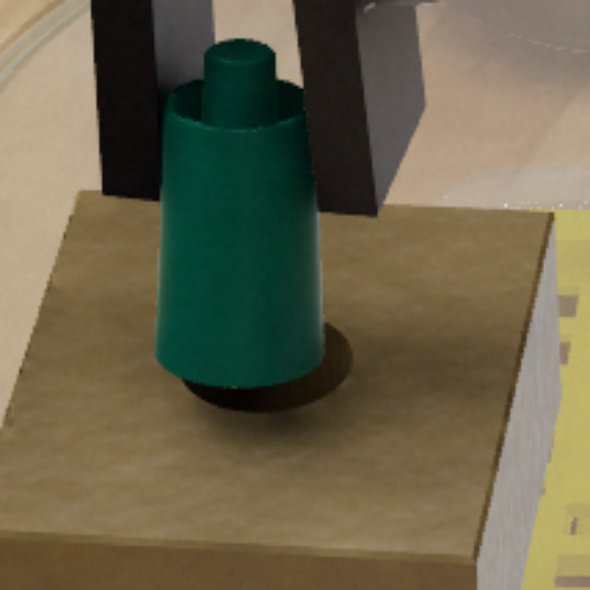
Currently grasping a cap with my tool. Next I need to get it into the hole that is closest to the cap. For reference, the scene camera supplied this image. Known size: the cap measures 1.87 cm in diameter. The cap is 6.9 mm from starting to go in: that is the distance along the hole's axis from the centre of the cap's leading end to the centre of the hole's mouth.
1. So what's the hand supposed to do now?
Tilt the cap's tail end 4° left and 11° towards the camera, pivoting on its lower end. Move the cap 0.0028 m right and 0.0079 m away from the camera. Then guide it straight in.

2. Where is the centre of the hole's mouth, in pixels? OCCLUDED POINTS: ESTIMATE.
(265, 361)

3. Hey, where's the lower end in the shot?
(239, 353)

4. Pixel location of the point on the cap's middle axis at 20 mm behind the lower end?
(240, 186)

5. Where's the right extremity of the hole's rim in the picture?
(353, 355)

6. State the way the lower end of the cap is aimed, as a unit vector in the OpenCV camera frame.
[-0.01, 0.91, 0.42]

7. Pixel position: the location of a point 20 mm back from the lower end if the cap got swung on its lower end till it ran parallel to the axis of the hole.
(229, 204)

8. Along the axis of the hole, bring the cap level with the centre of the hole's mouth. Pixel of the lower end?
(243, 403)
